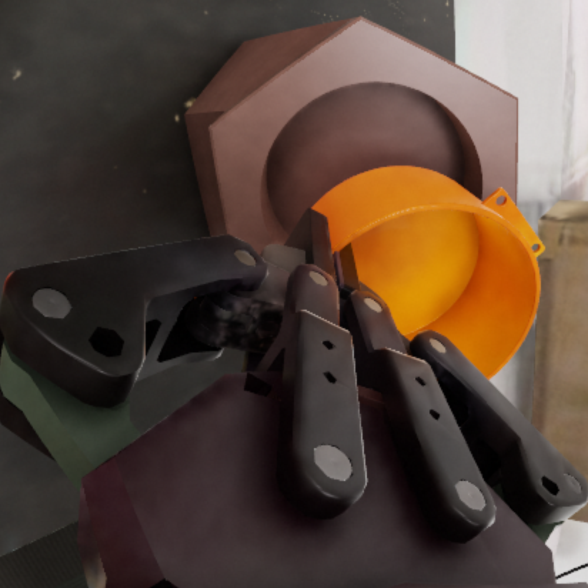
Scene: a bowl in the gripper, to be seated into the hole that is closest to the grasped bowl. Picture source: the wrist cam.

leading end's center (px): (388, 260)
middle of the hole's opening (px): (373, 195)
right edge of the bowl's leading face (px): (477, 224)
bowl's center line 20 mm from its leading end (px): (402, 287)
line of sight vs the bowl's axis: 33.8 degrees
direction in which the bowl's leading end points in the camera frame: [-0.31, -0.46, 0.83]
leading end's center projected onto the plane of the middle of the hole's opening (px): (385, 251)
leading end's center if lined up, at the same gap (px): (375, 202)
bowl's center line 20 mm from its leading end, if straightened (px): (395, 284)
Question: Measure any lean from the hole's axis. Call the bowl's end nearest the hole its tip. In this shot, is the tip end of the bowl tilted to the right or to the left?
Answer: It's tilted to the left.
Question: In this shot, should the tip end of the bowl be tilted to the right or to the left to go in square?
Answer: It should be tilted to the right.
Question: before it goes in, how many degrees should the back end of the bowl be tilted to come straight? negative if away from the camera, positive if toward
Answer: +6.8°
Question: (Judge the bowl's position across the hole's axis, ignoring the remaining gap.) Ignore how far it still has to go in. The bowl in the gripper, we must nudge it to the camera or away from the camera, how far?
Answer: To the camera, 24.0 mm.
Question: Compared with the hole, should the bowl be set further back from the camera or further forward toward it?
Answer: Further forward
